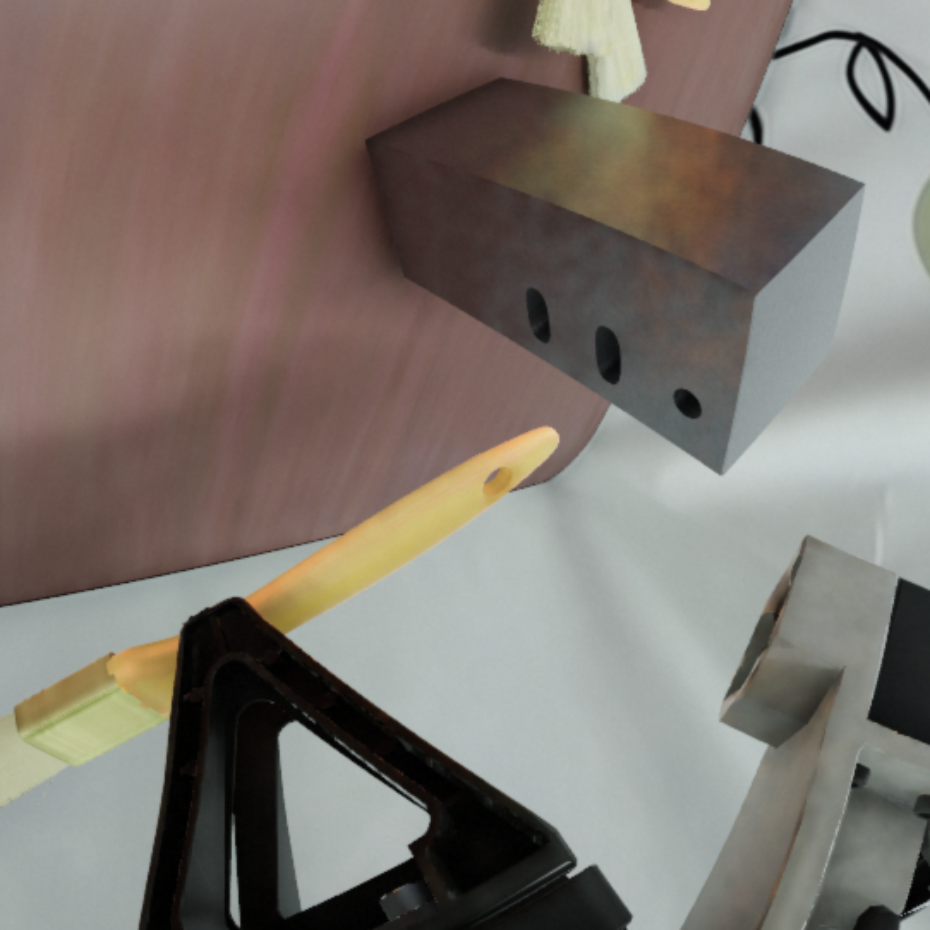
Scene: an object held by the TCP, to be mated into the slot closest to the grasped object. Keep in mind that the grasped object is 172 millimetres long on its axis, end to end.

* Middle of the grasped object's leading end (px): (556, 433)
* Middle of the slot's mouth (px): (608, 355)
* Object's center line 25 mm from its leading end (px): (461, 495)
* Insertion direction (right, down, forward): [0.80, -0.56, 0.24]
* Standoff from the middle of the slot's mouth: 23 mm
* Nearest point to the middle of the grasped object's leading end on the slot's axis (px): (539, 410)
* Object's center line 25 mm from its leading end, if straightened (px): (469, 502)
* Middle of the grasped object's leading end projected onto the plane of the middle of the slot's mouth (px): (623, 377)
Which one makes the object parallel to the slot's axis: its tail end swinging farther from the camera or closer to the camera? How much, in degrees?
5° closer
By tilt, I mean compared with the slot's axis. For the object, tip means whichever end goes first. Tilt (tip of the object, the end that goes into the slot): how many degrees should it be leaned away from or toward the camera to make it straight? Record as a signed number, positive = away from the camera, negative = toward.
5°
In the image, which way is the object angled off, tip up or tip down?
Tip down
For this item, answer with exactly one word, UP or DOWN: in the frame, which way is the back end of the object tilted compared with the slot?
UP
